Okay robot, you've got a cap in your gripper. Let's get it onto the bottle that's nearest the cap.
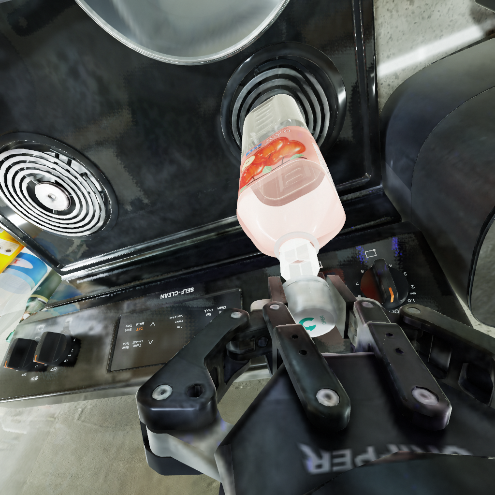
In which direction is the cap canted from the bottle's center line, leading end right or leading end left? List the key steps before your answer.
Leading end at (303, 292)
20 mm back along its center line: (309, 318)
If it were straight, that would be at (308, 320)
The difference has a component of 1.6 px right
At about 1.79 px/mm, that's 1.6 / 1.79 = 0.9 mm
Its back end leans asin(0.9 / 20) = 3° that way, so its leading end points left
Answer: Left
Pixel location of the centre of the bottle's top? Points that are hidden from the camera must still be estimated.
(299, 272)
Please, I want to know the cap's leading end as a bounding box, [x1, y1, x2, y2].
[278, 274, 329, 307]
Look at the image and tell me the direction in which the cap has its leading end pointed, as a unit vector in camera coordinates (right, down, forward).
[-0.01, -0.62, 0.78]
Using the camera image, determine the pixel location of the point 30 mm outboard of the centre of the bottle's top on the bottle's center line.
(306, 309)
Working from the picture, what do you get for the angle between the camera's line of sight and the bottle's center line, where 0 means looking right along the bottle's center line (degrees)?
49
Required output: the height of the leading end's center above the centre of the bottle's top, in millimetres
17.0
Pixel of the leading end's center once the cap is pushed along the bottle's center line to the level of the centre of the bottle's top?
(300, 271)
